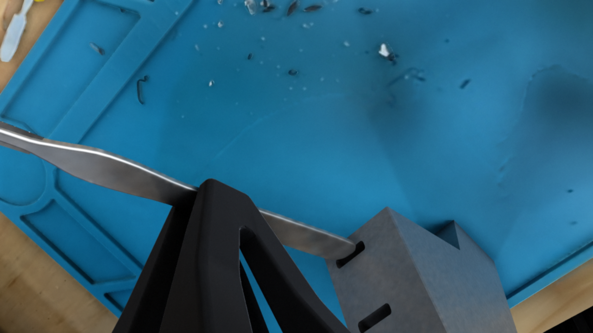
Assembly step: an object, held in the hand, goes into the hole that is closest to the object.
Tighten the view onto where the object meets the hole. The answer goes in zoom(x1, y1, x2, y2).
zoom(250, 160, 390, 300)
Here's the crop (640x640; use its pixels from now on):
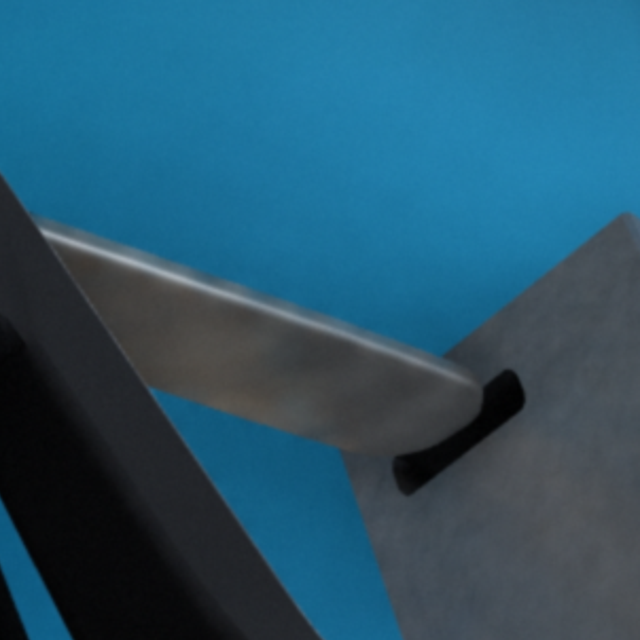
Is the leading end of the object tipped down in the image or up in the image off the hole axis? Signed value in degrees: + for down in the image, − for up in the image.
-4
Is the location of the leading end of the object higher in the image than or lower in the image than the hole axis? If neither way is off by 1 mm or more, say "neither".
neither
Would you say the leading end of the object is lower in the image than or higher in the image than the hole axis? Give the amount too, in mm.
Higher, 0.4 mm
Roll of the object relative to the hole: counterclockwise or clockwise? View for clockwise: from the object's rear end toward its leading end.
Clockwise
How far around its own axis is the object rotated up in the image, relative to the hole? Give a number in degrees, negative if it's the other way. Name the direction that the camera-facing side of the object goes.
-3
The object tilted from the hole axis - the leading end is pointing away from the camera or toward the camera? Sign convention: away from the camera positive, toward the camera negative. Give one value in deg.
9
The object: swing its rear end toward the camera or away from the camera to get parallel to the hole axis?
Away
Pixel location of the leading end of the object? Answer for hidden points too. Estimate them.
(454, 425)
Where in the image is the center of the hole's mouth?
(457, 432)
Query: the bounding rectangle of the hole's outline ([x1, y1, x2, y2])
[392, 369, 524, 495]
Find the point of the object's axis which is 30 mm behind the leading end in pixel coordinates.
(209, 341)
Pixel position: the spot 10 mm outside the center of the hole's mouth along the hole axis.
(371, 392)
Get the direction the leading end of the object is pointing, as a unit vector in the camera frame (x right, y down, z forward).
[0.62, 0.31, 0.72]
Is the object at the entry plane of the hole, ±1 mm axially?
Yes
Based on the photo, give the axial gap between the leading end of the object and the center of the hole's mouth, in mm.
0.6 mm
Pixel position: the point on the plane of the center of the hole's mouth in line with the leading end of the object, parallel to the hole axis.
(459, 427)
